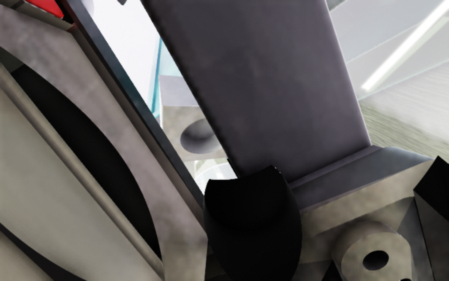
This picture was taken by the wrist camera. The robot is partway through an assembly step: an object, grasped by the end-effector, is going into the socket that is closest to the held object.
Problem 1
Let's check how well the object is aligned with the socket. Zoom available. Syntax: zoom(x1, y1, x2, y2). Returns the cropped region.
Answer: zoom(150, 100, 280, 230)
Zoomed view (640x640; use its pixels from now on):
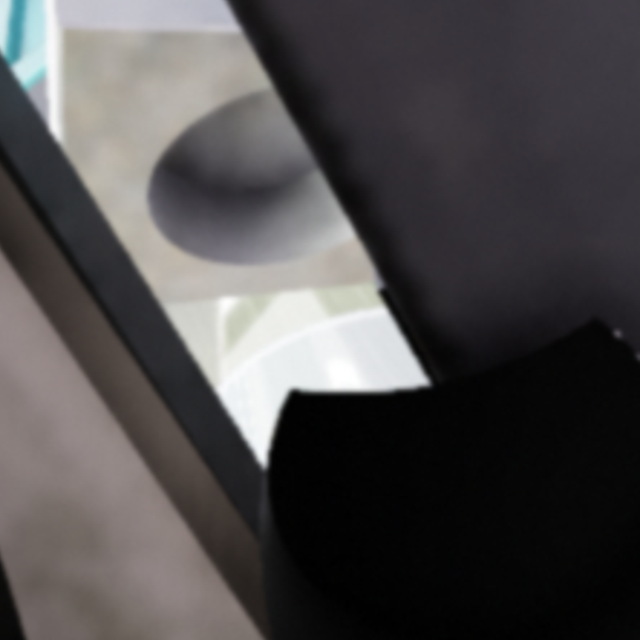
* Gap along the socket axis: 30.0 mm
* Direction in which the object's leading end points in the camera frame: [-0.28, -0.75, 0.60]
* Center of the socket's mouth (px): x=288, y=184
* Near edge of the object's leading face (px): x=326, y=318
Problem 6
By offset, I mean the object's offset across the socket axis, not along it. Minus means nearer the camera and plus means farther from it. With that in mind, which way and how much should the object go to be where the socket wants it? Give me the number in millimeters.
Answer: -8.7 mm
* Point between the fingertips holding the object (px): x=357, y=416
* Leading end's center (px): x=346, y=384
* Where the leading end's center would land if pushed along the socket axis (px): x=296, y=217
